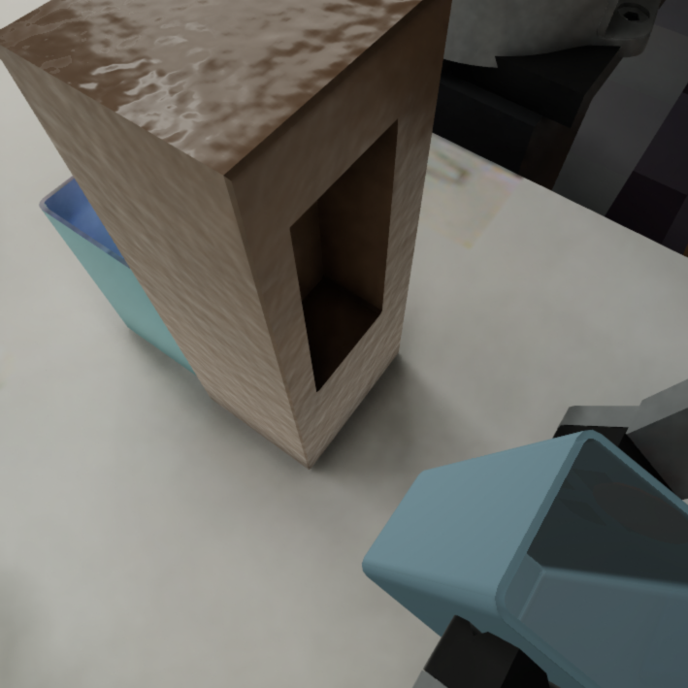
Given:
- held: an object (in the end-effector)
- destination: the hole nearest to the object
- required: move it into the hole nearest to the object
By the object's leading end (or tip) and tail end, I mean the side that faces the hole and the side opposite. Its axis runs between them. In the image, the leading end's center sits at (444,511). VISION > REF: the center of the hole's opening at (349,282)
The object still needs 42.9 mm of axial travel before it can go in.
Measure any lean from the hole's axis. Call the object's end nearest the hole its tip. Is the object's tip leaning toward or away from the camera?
It's leaning toward the camera.
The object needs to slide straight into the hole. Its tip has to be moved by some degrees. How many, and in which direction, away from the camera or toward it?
15.6 degrees, away from the camera.
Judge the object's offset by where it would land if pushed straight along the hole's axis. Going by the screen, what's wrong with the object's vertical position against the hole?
It's low
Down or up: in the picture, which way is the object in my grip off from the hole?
down
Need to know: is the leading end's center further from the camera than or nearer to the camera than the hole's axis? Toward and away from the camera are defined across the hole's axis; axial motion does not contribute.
Nearer
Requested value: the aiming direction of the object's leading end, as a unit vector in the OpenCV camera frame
[-0.77, -0.63, 0.00]
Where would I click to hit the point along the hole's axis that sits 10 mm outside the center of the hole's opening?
(387,304)
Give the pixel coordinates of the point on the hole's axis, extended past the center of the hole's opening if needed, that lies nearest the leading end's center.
(521,385)
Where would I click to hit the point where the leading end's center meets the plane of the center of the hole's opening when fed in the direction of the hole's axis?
(271,390)
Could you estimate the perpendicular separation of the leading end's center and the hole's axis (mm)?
29.3
